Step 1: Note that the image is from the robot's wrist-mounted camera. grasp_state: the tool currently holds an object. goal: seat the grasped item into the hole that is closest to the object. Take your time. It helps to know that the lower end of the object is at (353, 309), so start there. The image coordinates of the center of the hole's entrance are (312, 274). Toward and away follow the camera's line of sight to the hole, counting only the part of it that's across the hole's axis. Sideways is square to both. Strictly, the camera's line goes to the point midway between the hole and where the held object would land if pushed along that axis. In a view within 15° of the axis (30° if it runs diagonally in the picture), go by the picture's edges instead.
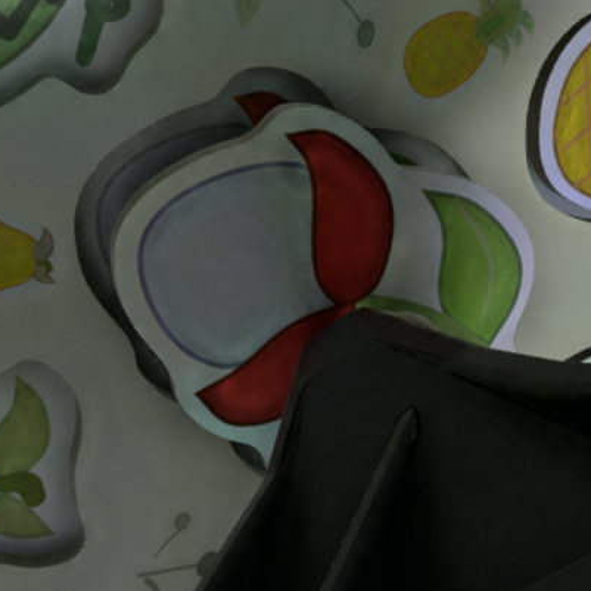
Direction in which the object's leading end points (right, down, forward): [-0.35, -0.23, 0.91]
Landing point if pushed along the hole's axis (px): (334, 295)

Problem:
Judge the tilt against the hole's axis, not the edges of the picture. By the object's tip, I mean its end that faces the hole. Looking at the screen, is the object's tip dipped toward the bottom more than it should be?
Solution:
No
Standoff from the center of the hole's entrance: 0.0064 m

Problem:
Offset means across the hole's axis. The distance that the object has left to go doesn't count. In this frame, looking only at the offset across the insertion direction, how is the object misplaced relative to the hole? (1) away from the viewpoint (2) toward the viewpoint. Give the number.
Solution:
1

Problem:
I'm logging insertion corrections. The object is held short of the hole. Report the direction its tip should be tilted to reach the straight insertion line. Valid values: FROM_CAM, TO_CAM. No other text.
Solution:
TO_CAM

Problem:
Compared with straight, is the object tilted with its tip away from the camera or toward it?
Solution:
It's tilted with its tip away from the camera.
